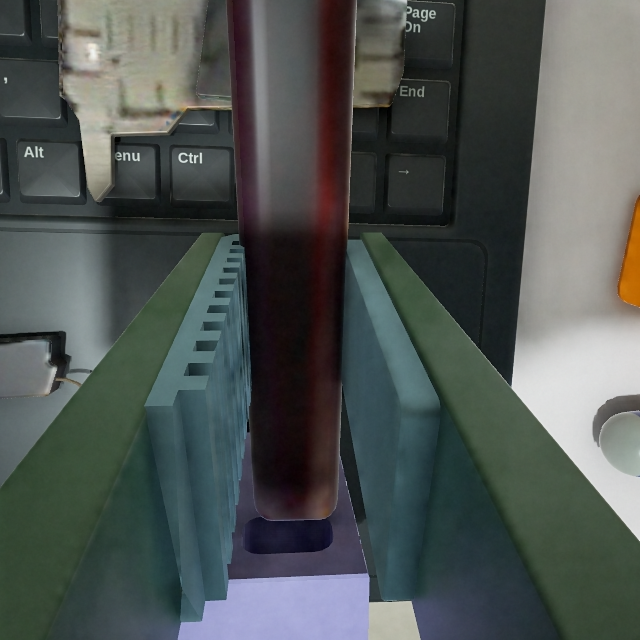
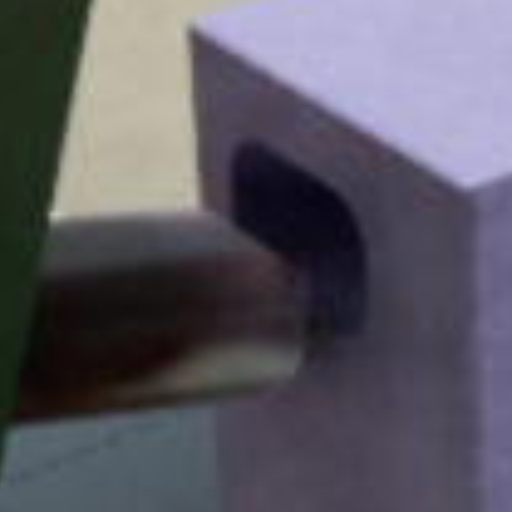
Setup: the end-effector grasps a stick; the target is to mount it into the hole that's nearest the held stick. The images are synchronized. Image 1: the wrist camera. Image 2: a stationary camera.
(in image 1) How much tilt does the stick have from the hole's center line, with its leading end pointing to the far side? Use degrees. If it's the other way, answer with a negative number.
14.9

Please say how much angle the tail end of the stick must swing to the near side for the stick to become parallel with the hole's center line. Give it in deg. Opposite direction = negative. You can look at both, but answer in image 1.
-14.9

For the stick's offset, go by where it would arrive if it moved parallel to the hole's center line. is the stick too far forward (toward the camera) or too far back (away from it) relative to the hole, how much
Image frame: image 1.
too far back, 5.1 mm

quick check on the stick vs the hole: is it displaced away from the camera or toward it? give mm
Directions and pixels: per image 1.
away from the camera, 5.1 mm

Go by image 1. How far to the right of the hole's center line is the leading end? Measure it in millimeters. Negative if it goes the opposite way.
1.8

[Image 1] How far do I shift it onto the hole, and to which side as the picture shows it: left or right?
1.8 mm to the left

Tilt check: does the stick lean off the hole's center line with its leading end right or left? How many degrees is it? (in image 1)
0.1° right
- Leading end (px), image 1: (296, 507)
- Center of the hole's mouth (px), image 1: (287, 533)
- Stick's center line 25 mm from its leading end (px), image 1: (295, 401)
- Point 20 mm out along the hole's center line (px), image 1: (286, 432)
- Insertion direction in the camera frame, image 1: [0.00, 0.99, 0.17]
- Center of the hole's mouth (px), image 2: (297, 236)
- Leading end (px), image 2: (263, 297)
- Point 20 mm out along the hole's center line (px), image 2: (60, 324)
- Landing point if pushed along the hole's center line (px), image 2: (287, 288)
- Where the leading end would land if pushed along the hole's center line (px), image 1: (296, 517)
